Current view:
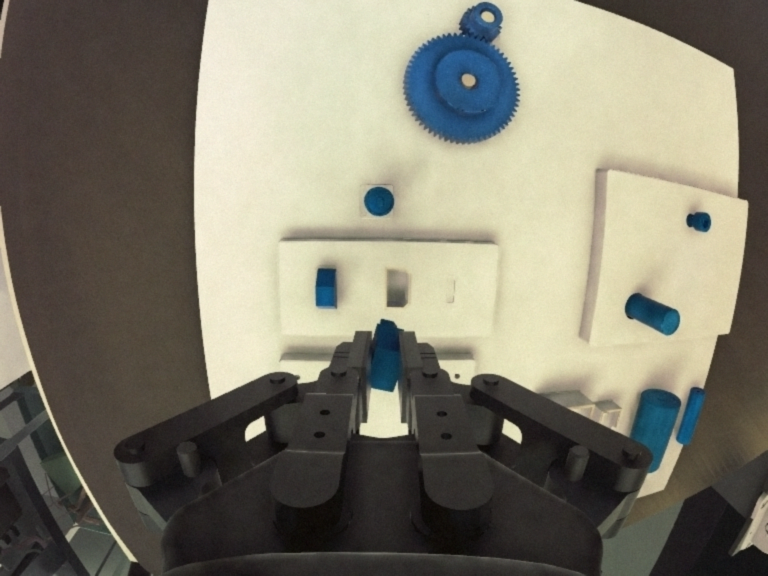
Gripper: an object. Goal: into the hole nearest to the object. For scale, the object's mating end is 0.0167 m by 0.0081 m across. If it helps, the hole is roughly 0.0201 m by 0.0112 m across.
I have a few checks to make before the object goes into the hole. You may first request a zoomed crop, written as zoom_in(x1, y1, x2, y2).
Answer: zoom_in(310, 240, 460, 390)
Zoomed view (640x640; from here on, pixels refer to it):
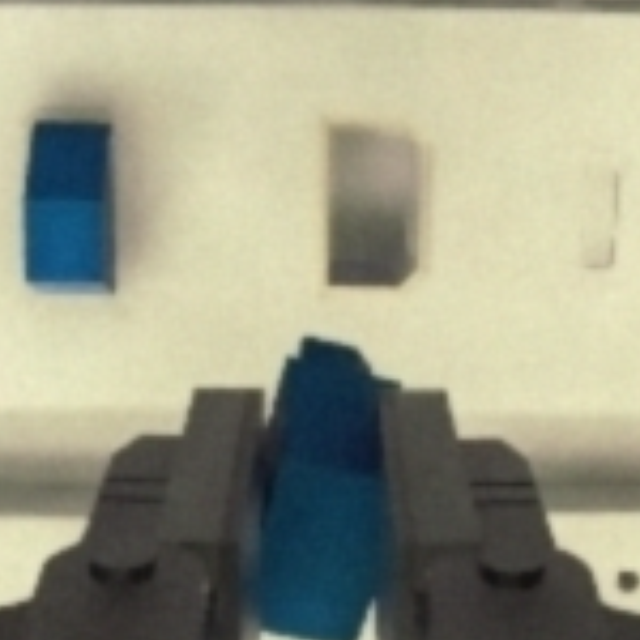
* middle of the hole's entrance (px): x=374, y=207
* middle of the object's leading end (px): x=319, y=407
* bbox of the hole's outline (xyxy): [327, 125, 422, 286]
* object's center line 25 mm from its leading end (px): x=318, y=554
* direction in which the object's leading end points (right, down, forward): [0.01, -0.45, 0.89]

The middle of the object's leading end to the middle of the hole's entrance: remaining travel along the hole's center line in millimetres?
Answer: Unclear when looking along the axis: about 22 to 43 mm. A look from the side would help.
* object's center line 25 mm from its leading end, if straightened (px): x=336, y=499
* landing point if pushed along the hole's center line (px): x=304, y=325

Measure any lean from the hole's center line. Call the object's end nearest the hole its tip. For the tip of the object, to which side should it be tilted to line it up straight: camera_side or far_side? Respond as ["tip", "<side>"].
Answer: ["tip", "far_side"]

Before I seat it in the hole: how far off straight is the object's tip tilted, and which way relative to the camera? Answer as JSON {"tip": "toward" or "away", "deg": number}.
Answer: {"tip": "toward", "deg": 12}

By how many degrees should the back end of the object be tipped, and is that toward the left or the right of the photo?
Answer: 7°, toward the right.

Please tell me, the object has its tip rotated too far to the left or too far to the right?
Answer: Too far to the right.

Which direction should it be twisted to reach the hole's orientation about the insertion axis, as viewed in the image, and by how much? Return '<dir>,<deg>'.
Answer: counterclockwise,13

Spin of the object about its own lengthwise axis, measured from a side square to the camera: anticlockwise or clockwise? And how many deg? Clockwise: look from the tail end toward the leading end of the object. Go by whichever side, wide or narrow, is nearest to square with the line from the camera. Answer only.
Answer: clockwise, 14 degrees

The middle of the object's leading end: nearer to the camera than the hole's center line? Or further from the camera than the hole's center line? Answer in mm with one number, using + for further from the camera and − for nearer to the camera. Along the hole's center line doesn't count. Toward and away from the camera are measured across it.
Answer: 12.1
